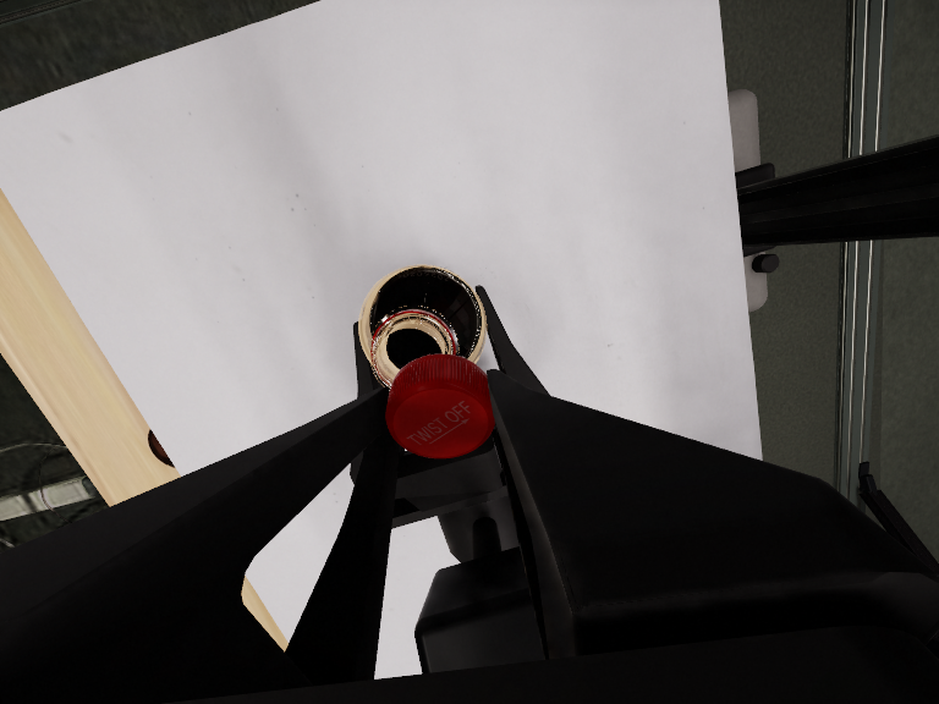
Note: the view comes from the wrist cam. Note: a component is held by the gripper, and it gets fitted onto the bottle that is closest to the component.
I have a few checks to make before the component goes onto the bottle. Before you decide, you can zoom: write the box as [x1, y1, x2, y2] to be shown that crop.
[300, 260, 570, 530]
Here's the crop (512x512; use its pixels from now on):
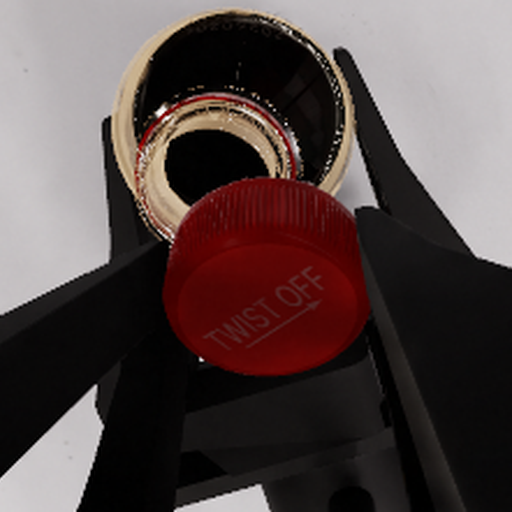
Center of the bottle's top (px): (209, 192)
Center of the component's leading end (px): (270, 254)
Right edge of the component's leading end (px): (361, 268)
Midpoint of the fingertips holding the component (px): (269, 259)
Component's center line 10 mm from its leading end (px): (268, 300)
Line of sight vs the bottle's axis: 17°
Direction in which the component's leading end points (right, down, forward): [-0.05, -0.55, 0.83]
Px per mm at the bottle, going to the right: 5.9
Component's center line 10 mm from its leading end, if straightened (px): (268, 281)
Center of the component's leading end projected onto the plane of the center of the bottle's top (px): (271, 229)
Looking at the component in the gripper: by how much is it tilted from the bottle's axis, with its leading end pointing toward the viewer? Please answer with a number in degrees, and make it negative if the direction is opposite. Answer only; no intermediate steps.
18
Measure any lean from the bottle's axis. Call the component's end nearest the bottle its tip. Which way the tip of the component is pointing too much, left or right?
It points too much to the left.
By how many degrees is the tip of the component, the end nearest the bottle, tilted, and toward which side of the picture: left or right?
4° to the left
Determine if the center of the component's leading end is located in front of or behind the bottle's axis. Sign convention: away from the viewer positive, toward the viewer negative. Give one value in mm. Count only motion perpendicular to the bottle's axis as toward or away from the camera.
4.2
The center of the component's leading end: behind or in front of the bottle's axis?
Behind
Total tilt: 19°
